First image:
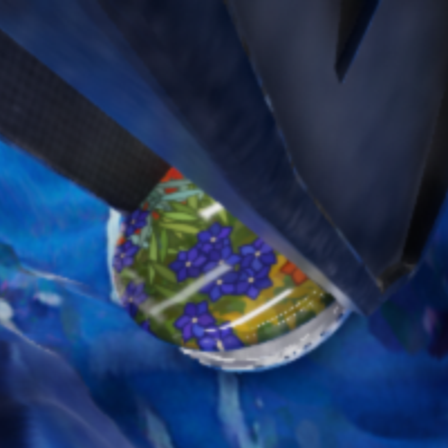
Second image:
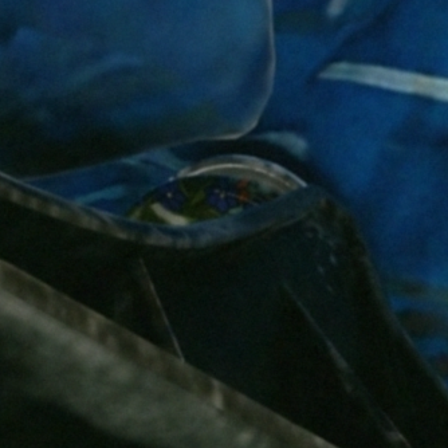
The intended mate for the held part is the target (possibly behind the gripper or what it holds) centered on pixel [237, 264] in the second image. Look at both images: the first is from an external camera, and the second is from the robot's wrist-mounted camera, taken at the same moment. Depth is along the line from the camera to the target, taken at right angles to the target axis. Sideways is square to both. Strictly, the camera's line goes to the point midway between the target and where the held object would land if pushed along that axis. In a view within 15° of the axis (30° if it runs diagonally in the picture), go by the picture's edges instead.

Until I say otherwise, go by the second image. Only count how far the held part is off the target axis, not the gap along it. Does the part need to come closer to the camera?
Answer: Yes.

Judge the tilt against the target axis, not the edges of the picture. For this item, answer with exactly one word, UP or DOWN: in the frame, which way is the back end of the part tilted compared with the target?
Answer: DOWN

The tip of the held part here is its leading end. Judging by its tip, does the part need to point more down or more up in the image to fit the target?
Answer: down

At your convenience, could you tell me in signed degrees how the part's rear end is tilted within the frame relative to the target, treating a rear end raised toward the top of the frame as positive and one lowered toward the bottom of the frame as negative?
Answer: -15°
